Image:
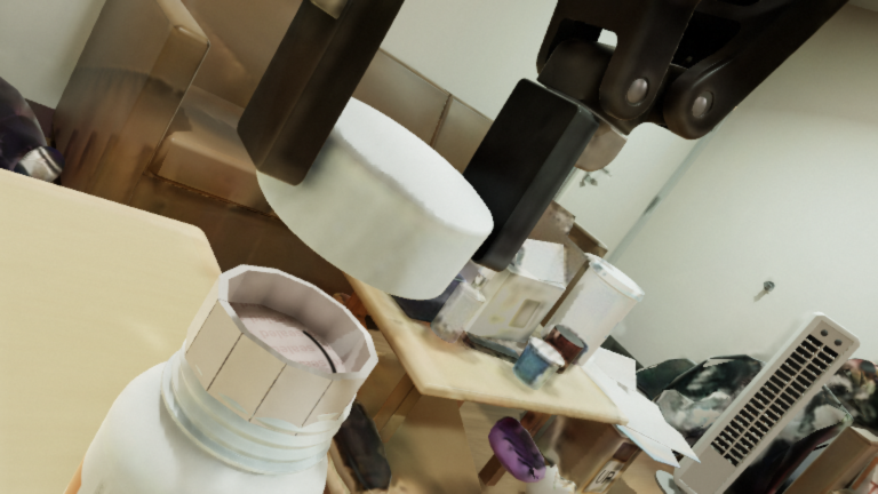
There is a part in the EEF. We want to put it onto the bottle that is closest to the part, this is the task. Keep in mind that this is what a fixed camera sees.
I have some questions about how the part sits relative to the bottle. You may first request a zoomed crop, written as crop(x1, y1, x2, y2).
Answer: crop(140, 40, 540, 440)
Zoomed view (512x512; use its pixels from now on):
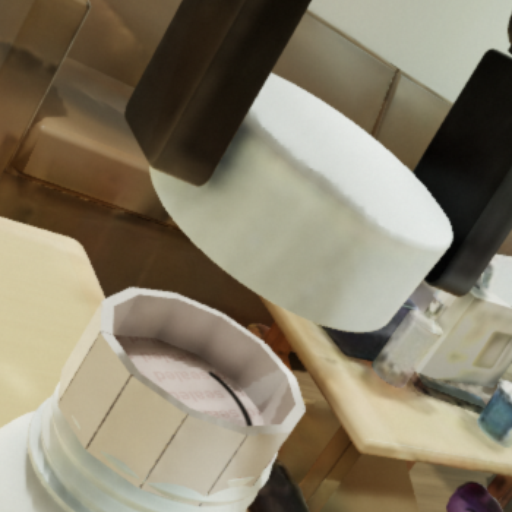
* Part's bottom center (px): (277, 233)
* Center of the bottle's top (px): (207, 356)
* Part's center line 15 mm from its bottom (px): (332, 158)
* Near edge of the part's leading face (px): (242, 285)
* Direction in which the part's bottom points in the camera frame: [-0.59, 0.74, 0.32]
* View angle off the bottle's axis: 64 degrees
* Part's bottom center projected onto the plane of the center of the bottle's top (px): (198, 358)
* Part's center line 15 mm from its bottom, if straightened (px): (328, 153)
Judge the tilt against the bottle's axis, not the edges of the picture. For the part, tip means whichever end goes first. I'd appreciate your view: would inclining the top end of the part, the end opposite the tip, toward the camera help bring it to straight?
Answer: No
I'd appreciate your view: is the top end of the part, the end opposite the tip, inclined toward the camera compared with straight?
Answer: Yes
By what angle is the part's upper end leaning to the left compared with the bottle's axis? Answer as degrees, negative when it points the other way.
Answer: -3
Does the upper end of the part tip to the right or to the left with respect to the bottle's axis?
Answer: Right
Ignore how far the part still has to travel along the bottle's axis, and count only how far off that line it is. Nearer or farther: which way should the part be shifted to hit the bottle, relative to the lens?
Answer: Farther
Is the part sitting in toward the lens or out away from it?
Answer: in
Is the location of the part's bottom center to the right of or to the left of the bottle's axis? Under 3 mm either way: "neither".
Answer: neither
